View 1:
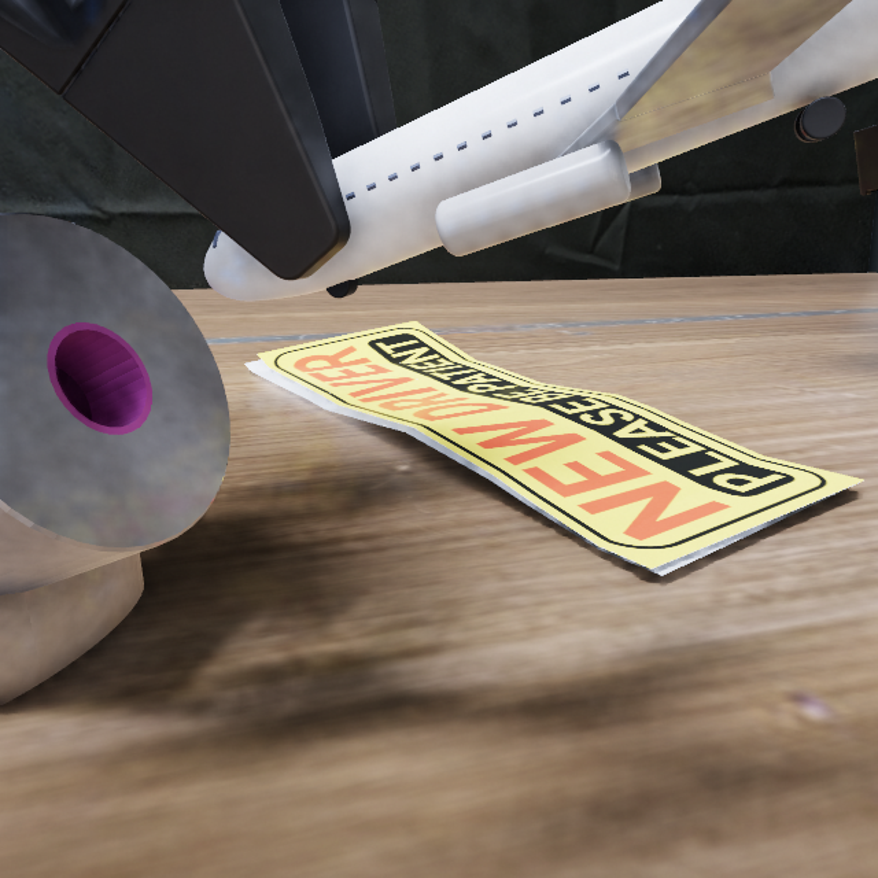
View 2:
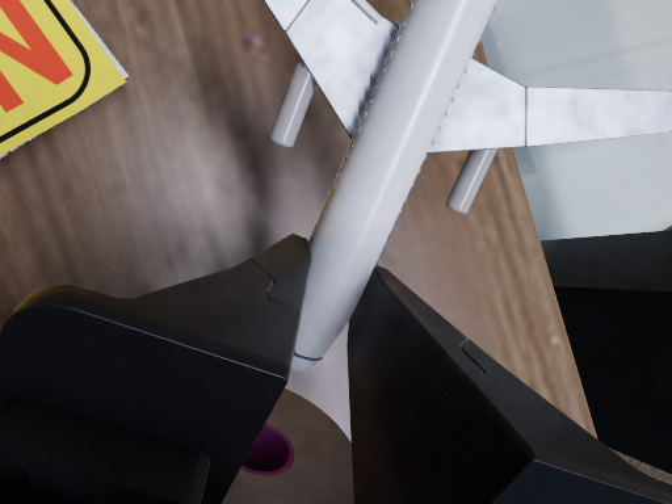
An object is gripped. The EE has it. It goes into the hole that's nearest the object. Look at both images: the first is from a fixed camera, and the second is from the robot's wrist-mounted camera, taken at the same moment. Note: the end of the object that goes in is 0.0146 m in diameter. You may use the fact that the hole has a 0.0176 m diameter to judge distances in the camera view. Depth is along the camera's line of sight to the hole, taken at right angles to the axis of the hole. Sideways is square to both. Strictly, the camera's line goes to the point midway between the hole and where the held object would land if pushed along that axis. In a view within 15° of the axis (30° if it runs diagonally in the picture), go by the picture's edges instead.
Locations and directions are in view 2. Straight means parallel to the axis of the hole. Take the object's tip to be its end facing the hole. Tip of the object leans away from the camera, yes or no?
No

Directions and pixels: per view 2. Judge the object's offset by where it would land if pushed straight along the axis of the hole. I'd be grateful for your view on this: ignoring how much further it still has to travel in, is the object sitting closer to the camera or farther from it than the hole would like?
closer

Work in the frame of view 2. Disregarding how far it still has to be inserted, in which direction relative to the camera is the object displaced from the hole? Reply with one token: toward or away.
toward

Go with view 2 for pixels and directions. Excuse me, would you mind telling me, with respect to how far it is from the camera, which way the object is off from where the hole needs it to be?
Too near the camera
